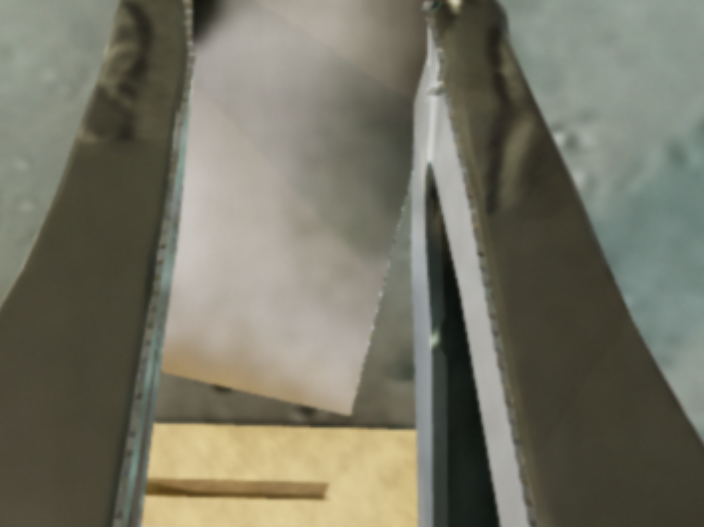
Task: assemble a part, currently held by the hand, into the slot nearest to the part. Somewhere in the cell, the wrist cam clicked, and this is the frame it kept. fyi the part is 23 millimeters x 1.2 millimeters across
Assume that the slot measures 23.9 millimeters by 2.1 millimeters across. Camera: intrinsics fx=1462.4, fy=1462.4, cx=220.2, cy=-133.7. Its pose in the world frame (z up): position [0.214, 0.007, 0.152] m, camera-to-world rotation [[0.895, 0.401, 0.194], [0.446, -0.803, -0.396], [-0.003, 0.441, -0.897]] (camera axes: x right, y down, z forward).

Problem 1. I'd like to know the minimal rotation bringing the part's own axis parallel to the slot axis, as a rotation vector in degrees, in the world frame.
[10, 4, 1]
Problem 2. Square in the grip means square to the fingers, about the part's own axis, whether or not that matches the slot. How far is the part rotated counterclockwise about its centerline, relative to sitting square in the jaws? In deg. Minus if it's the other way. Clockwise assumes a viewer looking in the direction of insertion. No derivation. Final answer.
-9
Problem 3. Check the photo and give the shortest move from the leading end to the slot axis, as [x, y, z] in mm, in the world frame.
[-0.3, -5.1, 8.1]
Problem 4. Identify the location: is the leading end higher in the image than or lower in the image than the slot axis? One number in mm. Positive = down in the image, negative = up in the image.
-9
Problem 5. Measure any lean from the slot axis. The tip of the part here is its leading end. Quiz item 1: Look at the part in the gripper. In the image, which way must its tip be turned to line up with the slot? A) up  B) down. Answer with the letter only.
A
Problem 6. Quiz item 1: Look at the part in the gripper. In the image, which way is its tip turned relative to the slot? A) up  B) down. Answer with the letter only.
B
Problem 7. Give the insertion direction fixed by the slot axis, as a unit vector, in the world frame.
[0.36, -0.80, -0.48]
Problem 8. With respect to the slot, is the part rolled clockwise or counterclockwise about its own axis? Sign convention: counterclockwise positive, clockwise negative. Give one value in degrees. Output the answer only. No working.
-12
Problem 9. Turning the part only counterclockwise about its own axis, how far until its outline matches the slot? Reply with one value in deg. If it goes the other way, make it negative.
12
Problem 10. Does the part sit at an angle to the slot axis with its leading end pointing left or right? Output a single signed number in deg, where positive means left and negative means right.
1
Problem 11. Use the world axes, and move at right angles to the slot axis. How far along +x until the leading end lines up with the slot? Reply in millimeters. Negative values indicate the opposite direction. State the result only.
0
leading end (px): (256, 389)
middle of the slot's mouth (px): (232, 488)
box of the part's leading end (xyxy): [161, 363, 351, 416]
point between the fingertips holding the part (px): (310, 11)
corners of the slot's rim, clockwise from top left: (133, 477), (330, 482), (330, 500), (133, 495)
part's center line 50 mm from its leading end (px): (291, 150)
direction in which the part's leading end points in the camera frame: [-0.05, 0.71, 0.70]
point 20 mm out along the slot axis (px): (238, 448)
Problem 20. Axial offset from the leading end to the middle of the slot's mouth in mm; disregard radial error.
Hard to tell from nearly end-on: about 1 to 21 mm. A side view would help.
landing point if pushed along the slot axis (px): (252, 410)
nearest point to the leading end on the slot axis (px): (234, 471)
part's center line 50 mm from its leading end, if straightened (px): (281, 236)
